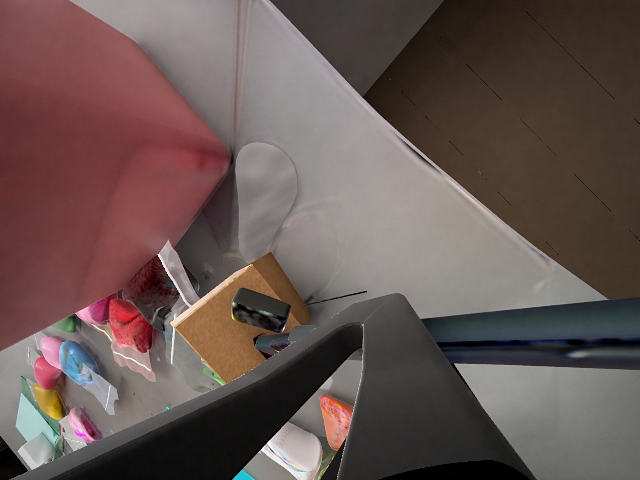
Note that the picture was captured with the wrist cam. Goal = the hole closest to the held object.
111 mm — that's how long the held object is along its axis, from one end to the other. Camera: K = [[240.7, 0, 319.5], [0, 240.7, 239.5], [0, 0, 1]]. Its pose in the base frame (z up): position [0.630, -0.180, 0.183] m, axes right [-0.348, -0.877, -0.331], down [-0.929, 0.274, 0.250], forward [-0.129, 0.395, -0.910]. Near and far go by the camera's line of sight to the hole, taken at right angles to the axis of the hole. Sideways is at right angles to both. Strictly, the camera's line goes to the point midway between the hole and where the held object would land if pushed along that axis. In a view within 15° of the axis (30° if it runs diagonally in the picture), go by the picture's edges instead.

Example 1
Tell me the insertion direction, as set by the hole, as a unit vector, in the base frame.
[-0.13, 0.86, -0.50]

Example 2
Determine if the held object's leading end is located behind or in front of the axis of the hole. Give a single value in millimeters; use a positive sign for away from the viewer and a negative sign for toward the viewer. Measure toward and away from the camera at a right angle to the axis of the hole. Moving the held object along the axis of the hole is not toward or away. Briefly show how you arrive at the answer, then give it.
Leading end at (268, 346), hole at (267, 347)
Gap along the axis ≈ 1.5 mm
Pushed straight in, it lands at (267, 346)
Its miss has a component of 1.0 px toward the viewer
Scale that way ≈ 2.06 px/mm
Offset = 1.0 / 2.06 = 0.5 mm
=> -0.5

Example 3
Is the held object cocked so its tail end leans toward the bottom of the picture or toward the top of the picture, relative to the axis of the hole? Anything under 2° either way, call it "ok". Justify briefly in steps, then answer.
Leading end at (268, 346)
50 mm back along its center line: (353, 344)
If it were straight, that would be at (334, 369)
The difference has a component of 30.4 px toward the top of the picture
At about 3.77 px/mm, that's 30.4 / 3.77 = 8.1 mm
Its tail end leans asin(8.1 / 50) = 9° that way, so its leading end points toward the bottom of the picture
=> up

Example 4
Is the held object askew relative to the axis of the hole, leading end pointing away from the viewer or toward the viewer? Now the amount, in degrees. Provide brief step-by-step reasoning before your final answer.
If it were straight, the held object would be seen about 23° from end-on
It's seen about 30° from end-on
Its tail end leans 30 - 23 = 7° away from the viewer, so its leading end points toward the viewer
=> toward, 7°

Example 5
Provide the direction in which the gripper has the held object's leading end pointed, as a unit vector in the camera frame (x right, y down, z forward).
[-0.66, 0.31, 0.68]

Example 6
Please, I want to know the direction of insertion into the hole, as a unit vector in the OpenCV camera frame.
[-0.54, 0.23, 0.81]
